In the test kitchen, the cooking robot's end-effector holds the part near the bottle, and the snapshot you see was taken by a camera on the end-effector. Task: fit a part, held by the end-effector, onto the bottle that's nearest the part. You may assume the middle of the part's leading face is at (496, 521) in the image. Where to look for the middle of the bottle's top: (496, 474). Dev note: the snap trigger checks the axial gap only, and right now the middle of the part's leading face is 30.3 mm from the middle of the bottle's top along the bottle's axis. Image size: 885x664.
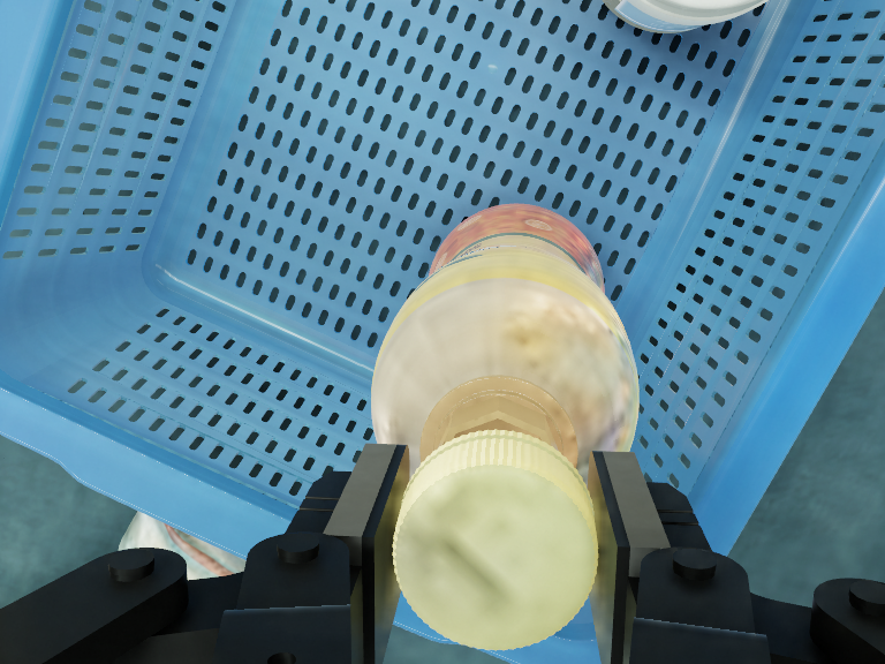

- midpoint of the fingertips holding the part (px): (496, 519)
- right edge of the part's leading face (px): (594, 528)

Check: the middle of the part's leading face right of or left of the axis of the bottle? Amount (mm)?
1 mm right

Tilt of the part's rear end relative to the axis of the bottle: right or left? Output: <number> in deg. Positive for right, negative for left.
0.7
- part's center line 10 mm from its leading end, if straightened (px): (495, 549)
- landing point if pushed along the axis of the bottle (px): (500, 455)
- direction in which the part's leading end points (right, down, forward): [0.07, -0.20, 0.98]

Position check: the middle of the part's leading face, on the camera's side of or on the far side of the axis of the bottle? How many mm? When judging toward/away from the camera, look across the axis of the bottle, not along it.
4 mm to the camera's side

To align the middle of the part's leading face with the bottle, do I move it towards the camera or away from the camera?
away
